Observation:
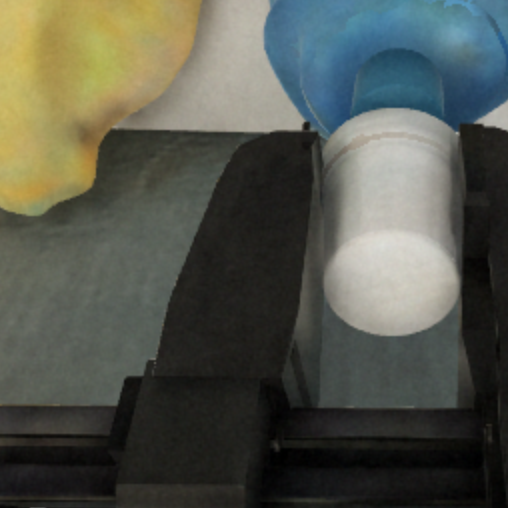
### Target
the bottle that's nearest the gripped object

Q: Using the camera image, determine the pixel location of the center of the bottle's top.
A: (397, 127)
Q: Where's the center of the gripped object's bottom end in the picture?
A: (395, 170)
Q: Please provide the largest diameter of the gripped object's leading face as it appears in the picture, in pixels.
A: 153
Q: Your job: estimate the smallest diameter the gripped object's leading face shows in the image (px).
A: 124
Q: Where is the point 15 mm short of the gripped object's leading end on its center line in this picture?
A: (393, 238)
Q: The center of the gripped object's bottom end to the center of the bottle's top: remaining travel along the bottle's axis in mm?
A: 1 mm
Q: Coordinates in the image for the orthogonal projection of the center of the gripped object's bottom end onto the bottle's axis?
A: (396, 132)
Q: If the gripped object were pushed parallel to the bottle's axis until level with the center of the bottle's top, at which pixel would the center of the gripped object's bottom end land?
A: (395, 164)
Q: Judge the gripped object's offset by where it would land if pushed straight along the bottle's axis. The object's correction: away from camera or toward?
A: Toward the camera.
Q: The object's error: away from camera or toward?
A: Away from the camera.
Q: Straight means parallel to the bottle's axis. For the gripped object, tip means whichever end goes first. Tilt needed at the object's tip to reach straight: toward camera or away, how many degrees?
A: Away, 3°
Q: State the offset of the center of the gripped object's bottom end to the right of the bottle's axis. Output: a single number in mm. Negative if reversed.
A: 0
